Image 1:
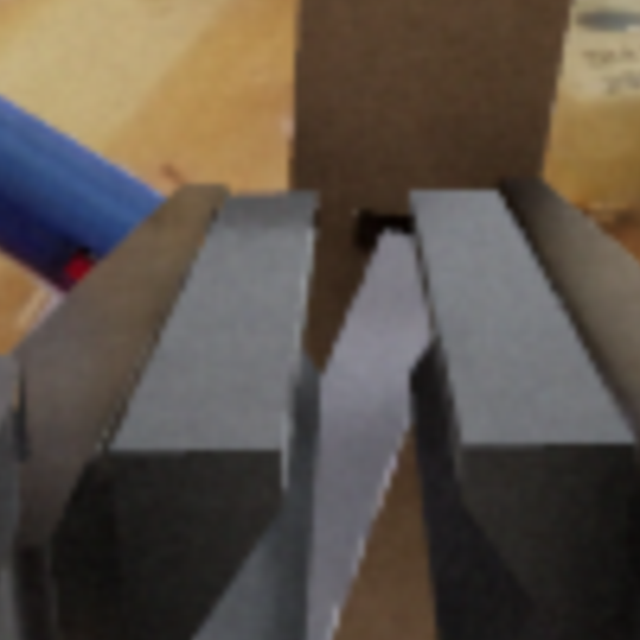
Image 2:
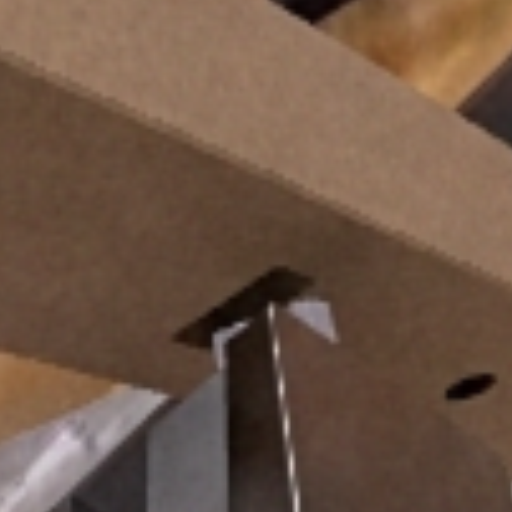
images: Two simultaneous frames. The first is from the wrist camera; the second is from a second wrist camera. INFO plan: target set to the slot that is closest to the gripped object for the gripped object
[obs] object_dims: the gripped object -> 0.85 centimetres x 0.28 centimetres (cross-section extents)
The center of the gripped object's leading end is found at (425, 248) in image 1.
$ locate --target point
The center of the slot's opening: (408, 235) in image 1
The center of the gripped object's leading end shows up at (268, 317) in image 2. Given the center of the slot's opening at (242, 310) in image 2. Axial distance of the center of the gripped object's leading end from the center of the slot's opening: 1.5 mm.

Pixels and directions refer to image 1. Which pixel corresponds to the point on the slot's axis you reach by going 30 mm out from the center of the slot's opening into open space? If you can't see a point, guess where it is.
(386, 454)
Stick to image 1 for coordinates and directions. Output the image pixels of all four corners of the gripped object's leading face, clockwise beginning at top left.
(383, 228), (468, 249), (466, 268), (382, 248)
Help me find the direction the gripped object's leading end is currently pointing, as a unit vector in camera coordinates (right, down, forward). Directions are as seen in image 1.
[0.29, -0.80, 0.52]
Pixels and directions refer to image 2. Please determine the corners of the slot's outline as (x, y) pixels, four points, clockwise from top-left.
(166, 338), (278, 265), (319, 281), (210, 351)
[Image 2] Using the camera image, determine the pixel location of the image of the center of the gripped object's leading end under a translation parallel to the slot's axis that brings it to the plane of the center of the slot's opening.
(263, 298)
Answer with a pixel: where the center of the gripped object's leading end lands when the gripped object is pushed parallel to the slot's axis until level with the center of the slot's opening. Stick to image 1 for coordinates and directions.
(426, 239)
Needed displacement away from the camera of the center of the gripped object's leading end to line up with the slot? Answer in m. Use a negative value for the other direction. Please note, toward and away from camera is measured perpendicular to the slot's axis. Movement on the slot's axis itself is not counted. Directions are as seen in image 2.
0.0008
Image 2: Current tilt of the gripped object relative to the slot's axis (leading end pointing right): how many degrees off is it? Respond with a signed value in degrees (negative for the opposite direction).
5
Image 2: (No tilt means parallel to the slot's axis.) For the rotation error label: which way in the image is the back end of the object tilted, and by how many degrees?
Left, 5°
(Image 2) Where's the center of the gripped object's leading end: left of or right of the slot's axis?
right
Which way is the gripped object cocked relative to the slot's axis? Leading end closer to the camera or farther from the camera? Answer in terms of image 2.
closer
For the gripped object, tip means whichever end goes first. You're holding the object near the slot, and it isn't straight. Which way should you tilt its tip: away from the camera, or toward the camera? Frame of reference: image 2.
away
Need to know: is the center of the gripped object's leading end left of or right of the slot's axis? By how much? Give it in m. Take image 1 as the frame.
right, 0.0018 m
